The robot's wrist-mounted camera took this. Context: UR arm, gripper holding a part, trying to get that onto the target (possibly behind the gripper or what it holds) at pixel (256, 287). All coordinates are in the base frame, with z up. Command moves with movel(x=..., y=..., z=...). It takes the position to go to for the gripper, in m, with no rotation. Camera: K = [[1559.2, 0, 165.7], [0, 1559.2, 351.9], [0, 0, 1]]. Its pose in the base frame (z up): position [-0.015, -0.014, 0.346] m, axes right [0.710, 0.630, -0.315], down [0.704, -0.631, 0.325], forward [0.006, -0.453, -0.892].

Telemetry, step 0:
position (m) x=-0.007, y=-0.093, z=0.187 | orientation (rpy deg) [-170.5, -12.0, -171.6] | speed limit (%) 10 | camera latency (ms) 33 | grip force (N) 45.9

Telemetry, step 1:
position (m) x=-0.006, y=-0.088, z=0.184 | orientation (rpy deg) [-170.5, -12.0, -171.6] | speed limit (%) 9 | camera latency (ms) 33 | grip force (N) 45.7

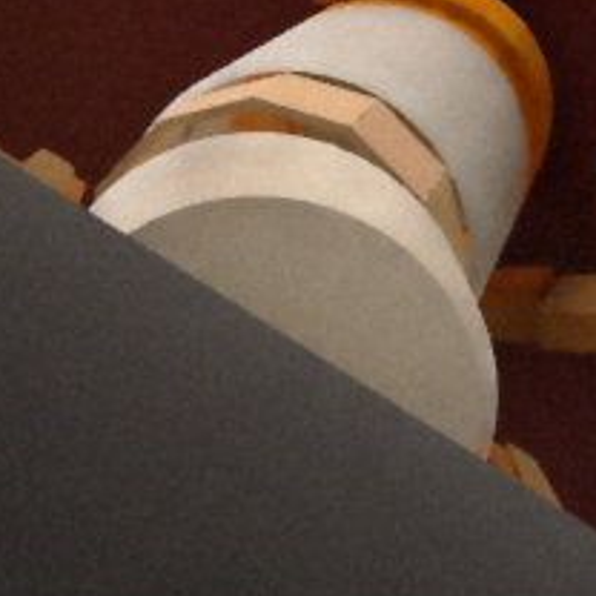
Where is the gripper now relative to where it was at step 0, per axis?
x=0.001, y=0.005, z=-0.003
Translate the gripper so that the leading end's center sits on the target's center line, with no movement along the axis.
movel(x=-0.011, y=-0.087, z=0.184)
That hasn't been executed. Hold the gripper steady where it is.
movel(x=-0.006, y=-0.088, z=0.184)
